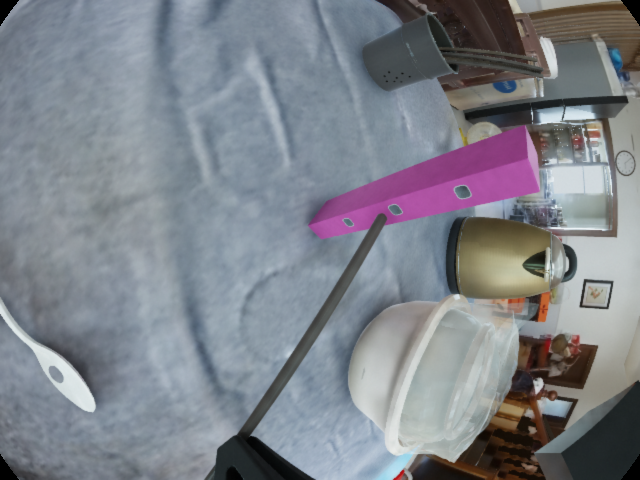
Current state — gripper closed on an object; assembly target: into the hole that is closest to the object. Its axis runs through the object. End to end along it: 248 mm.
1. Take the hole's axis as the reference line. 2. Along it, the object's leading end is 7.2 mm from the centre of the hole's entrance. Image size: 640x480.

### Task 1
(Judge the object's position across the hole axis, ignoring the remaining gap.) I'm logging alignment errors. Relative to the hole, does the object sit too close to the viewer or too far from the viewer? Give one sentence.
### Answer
It sits too far from the viewer.

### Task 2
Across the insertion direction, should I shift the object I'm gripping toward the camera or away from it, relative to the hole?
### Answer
I should shift it toward the camera.
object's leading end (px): (382, 216)
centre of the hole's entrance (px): (395, 209)
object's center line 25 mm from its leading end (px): (364, 248)
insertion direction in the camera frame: [0.53, -0.73, 0.43]
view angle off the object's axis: 53 deg
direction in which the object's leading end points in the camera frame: [0.52, -0.74, 0.43]
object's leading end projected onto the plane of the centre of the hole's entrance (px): (387, 208)
